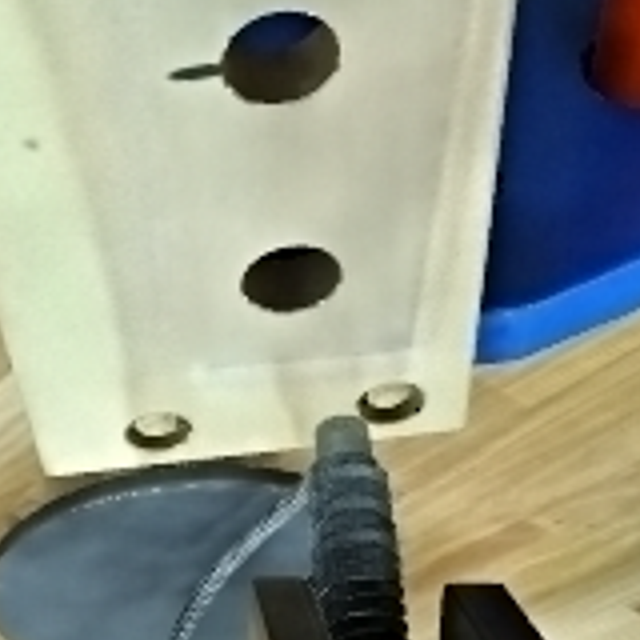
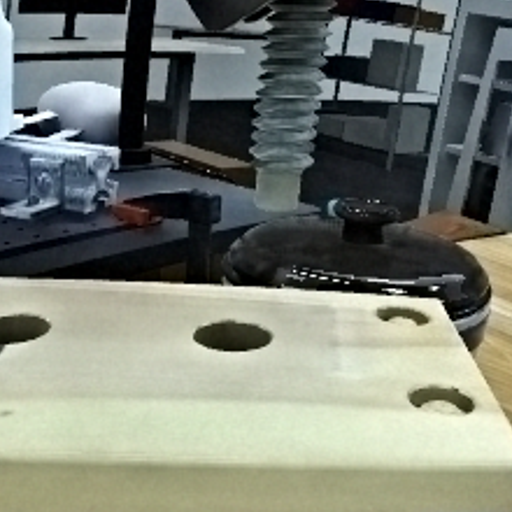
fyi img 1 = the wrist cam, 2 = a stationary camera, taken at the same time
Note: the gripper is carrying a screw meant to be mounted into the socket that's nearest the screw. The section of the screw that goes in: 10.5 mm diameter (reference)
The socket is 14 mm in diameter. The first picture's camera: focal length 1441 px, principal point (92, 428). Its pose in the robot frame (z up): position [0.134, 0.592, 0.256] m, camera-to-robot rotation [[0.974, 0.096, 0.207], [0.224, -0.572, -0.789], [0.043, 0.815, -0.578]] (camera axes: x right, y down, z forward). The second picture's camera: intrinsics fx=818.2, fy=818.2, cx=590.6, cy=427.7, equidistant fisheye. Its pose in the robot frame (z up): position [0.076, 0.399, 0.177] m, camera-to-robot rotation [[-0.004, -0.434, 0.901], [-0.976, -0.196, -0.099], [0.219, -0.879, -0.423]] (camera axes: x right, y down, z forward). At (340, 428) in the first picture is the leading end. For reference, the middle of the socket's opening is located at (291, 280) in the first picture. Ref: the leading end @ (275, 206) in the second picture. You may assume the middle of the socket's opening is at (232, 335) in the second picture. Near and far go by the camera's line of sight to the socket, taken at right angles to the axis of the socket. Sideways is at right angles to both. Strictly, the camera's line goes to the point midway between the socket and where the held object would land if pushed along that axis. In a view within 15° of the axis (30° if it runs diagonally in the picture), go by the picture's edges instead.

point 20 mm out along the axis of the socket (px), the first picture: (310, 394)
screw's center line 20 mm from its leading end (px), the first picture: (354, 556)
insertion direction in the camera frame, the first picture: [-0.04, -0.81, 0.58]
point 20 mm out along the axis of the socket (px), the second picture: (240, 222)
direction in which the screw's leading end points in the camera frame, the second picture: [-0.22, 0.85, 0.47]
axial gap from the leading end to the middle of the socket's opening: 22 mm
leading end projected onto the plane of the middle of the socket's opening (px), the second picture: (264, 328)
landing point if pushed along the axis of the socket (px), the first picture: (318, 303)
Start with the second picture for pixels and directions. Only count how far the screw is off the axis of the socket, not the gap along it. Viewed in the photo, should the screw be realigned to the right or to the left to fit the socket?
Left
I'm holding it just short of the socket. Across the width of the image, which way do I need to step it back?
To the left.
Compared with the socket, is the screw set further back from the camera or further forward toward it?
Further back
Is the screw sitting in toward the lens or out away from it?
out
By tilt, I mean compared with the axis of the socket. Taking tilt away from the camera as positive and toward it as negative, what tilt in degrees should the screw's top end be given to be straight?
+3°
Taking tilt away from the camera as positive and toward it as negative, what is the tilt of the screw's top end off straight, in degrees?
-3°
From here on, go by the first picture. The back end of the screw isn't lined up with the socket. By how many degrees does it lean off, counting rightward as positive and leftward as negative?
-3°
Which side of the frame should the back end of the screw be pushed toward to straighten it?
Right
